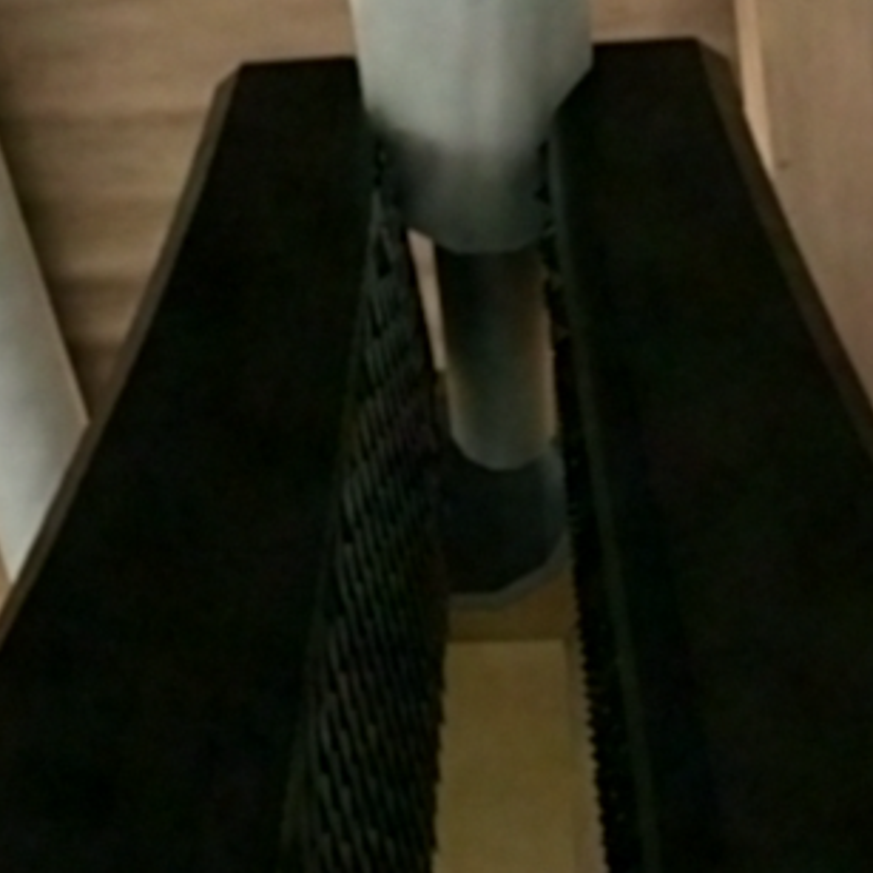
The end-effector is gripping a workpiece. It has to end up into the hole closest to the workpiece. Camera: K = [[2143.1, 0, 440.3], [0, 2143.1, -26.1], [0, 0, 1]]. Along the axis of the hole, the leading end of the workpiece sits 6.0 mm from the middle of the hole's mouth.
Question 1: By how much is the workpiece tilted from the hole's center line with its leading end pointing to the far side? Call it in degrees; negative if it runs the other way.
6.0
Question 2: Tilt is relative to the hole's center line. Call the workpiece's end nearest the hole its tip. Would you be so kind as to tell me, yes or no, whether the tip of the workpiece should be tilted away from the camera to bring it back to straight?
No
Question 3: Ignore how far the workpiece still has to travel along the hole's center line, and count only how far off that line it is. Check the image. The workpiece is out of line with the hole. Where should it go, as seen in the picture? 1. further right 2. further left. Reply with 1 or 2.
2
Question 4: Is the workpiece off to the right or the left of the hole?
It's off to the right.
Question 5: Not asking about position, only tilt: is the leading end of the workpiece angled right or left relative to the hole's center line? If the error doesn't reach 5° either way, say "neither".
neither
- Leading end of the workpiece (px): [503, 424]
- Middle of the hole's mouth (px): [466, 498]
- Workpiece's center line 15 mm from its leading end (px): [491, 258]
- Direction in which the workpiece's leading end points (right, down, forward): [0.06, 0.61, 0.79]
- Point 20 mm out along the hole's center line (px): [440, 247]
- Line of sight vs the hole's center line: 30.3°
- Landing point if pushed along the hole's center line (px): [508, 492]
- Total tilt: 6.0°
